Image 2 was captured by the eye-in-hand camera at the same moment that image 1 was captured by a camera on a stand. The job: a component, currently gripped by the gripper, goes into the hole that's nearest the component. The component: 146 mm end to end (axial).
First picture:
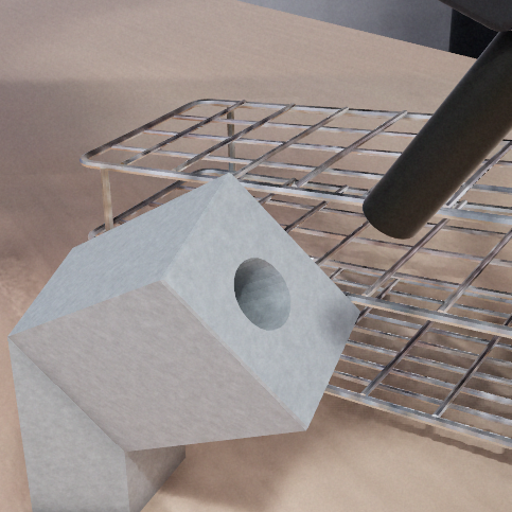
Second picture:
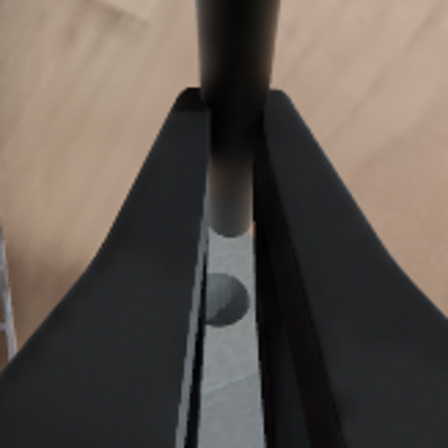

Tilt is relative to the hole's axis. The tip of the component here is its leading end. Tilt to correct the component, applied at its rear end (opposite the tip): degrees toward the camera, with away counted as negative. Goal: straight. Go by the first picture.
-4°
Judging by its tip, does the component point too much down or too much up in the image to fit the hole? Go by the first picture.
down
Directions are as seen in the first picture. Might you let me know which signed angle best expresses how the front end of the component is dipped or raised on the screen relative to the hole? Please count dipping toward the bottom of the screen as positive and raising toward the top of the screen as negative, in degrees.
+26°
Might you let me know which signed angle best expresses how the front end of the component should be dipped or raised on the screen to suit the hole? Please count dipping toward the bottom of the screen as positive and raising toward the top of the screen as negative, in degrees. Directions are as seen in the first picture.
-26°
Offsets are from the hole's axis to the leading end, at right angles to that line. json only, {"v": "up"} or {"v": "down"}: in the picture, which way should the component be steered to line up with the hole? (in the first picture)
{"v": "down"}
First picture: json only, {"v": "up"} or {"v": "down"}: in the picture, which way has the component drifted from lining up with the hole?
{"v": "up"}
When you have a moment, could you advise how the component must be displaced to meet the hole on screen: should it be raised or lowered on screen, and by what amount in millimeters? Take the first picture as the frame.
Lowered, 4.5 mm
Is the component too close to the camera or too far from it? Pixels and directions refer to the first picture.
Too close
